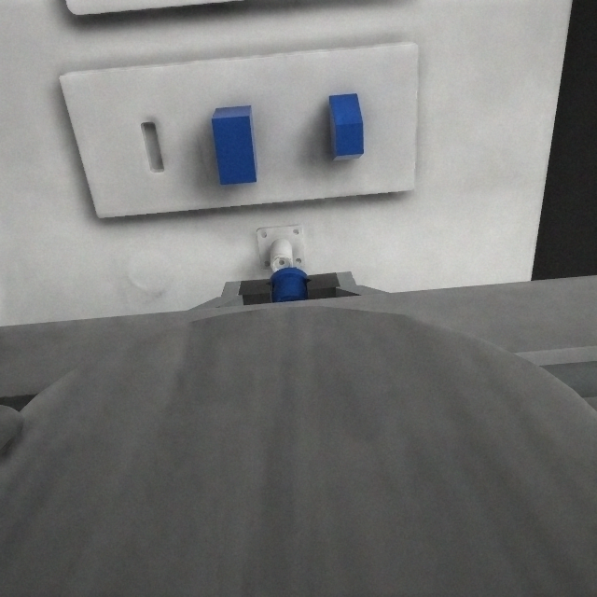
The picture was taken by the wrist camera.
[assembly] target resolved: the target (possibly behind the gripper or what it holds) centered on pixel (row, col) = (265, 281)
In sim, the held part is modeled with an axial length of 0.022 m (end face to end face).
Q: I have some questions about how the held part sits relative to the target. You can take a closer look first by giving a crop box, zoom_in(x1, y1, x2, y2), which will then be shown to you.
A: zoom_in(260, 210, 380, 330)
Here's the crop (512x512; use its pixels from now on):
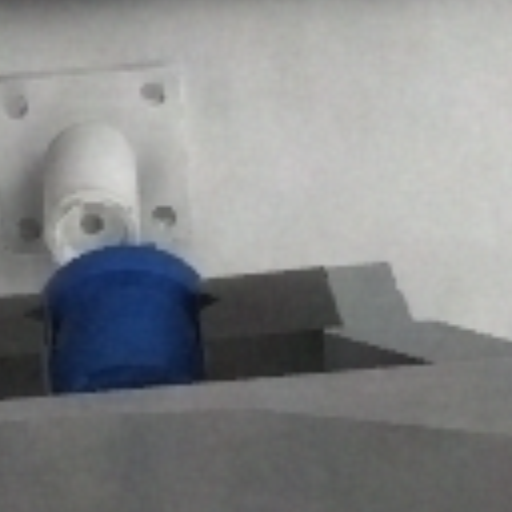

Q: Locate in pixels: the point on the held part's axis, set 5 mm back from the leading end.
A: (127, 352)

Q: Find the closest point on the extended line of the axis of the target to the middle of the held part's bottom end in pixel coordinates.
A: (96, 360)

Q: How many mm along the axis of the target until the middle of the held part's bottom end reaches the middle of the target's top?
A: 21.7 mm

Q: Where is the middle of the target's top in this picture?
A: (92, 235)

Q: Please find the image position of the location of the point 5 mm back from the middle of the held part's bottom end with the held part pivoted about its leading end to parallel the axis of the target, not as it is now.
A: (126, 343)

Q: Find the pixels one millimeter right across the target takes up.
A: 11.7

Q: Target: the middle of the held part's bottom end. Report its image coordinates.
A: (124, 312)

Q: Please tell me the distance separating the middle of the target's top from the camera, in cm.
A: 20.6 cm

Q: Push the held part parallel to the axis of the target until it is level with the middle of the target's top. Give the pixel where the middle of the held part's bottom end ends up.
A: (118, 190)

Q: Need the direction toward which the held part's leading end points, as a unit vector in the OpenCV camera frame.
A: [-0.05, -0.63, 0.78]

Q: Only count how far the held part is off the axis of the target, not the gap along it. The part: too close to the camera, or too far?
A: Too close

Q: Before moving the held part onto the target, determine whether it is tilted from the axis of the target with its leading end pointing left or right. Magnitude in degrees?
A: Left, 1 degree
